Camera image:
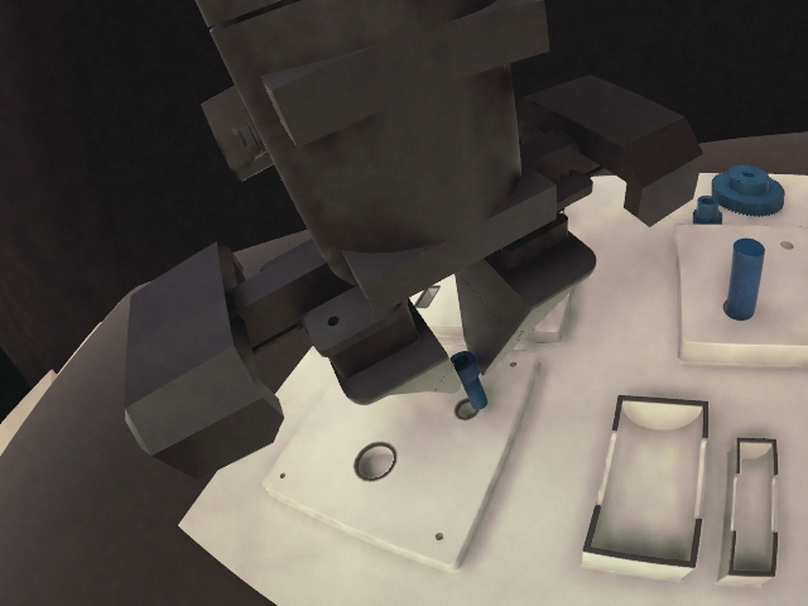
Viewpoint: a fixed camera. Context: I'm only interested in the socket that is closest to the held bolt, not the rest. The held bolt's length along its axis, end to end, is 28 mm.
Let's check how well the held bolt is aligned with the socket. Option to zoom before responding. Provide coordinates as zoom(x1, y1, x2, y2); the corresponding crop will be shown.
zoom(410, 330, 540, 460)
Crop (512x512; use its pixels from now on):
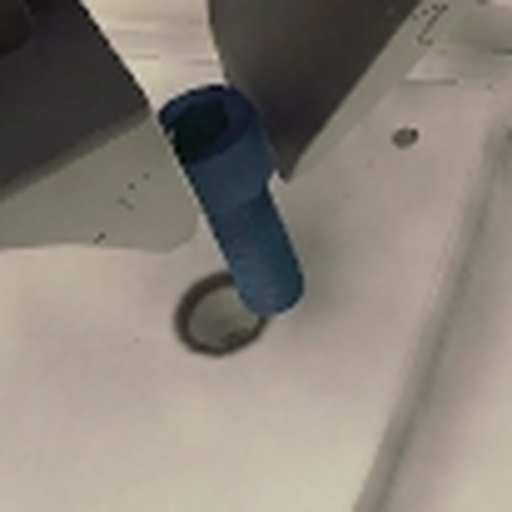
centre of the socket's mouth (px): (223, 312)
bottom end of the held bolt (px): (273, 291)
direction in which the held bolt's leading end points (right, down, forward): [0.39, 0.79, 0.47]
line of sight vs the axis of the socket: 40°
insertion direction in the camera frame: [0.34, 0.76, 0.55]
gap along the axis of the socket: 1.2 mm
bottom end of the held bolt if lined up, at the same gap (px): (221, 307)
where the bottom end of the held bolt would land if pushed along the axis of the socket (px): (275, 296)
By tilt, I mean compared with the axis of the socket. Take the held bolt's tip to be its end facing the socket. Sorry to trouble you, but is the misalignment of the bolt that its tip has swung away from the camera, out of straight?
No
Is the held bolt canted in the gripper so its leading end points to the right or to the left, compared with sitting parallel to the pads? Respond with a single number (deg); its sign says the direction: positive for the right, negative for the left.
+1
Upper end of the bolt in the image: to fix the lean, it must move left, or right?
right
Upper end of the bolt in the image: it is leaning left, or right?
left
